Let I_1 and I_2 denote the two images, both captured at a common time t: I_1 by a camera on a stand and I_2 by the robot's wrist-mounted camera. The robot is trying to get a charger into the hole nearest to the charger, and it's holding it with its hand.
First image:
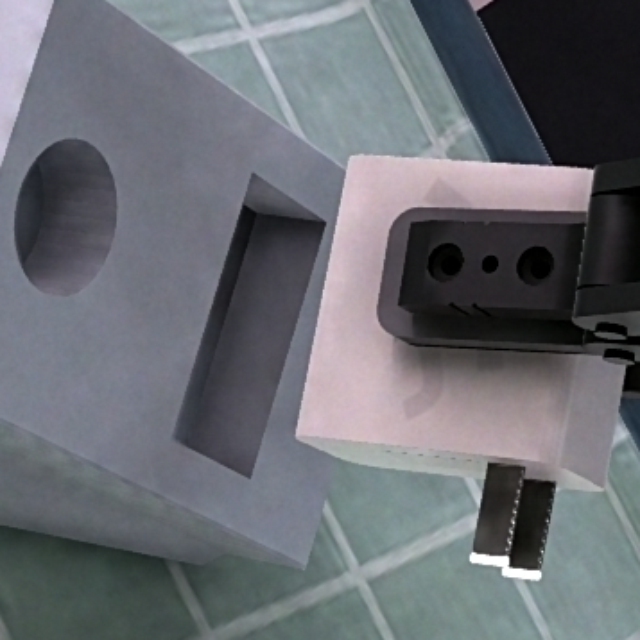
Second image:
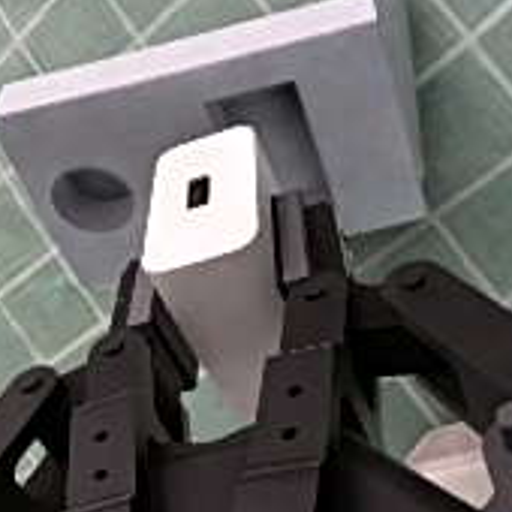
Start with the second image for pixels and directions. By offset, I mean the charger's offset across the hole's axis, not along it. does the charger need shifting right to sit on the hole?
yes

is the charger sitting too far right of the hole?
no

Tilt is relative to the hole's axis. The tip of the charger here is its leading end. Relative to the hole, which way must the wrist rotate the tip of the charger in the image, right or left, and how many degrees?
Right, 2 degrees

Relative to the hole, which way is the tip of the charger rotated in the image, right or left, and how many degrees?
Left, 2 degrees

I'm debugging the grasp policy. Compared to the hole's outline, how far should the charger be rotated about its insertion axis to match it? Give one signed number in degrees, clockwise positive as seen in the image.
4°

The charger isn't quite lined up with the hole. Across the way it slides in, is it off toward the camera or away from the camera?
toward

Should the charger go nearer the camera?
No

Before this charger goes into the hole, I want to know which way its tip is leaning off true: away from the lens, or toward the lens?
Away from the lens

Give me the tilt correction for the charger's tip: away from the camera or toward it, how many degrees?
Toward the camera, 5°
